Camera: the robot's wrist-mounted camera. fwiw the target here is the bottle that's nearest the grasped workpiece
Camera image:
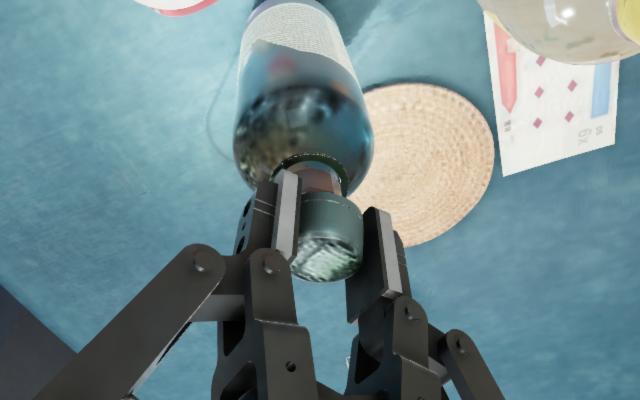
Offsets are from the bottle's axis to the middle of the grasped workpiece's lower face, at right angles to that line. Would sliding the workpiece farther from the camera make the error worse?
No
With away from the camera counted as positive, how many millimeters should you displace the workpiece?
3.1 mm
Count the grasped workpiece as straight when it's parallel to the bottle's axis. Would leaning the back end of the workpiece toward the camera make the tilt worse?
No
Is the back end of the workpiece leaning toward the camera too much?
No
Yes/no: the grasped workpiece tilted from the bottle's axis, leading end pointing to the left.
No
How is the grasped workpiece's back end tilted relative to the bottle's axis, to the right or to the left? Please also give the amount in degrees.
Left, 10°
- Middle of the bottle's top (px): [312, 213]
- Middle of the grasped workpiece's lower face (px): [321, 218]
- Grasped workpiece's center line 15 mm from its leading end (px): [319, 253]
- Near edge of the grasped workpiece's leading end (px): [317, 191]
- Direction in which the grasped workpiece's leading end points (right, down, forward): [0.06, -0.75, 0.66]
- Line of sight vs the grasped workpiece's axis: 51°
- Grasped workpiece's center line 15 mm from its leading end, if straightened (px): [325, 246]
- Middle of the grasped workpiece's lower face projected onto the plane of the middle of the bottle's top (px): [320, 205]
